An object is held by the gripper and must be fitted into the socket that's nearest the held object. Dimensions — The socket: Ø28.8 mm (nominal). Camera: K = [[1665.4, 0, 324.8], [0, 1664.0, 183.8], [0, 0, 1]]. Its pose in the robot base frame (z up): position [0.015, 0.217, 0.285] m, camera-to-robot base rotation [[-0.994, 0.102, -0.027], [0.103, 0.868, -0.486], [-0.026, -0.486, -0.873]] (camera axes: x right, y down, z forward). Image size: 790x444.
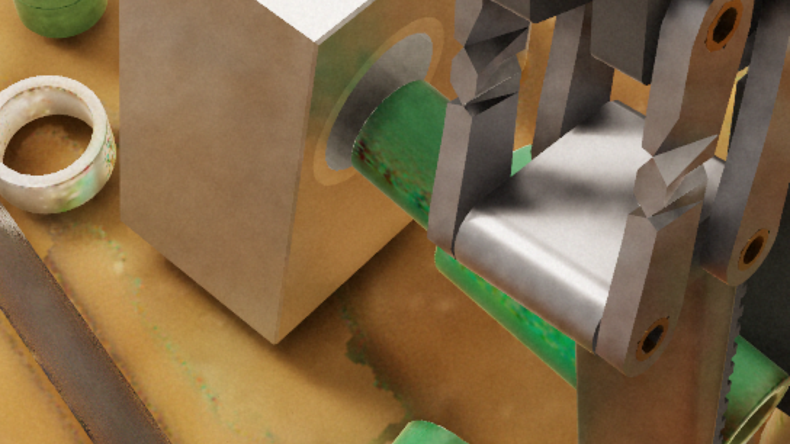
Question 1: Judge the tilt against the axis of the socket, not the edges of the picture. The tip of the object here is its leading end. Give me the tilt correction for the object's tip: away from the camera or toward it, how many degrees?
Toward the camera, 4°
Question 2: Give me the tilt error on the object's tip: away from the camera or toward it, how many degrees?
Away from the camera, 4°
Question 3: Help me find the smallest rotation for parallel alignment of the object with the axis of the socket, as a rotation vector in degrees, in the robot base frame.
[-1, -1, 5]
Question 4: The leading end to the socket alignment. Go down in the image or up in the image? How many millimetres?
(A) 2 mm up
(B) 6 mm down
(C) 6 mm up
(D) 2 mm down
A
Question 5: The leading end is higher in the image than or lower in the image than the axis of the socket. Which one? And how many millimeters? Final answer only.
2 mm lower
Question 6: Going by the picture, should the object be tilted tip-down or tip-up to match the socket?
tip-down
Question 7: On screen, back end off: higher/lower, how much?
Lower, 4°
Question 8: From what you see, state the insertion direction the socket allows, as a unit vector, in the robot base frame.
[0.68, -0.73, 0.00]
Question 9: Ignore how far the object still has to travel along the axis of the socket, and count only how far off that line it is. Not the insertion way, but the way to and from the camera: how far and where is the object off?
4 mm too far from the camera
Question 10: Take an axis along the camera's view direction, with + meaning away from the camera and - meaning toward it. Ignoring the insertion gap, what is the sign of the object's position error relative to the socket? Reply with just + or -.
+
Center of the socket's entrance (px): (379, 102)
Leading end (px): (390, 124)
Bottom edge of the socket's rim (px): (331, 169)
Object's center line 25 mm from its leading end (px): (493, 211)
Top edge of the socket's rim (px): (428, 35)
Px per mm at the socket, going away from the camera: 2.0
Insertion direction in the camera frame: [-0.75, -0.57, 0.34]
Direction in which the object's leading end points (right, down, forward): [-0.69, -0.60, 0.40]
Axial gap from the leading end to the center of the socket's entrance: 3 mm
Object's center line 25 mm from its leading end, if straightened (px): (501, 205)
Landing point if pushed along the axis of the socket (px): (378, 116)
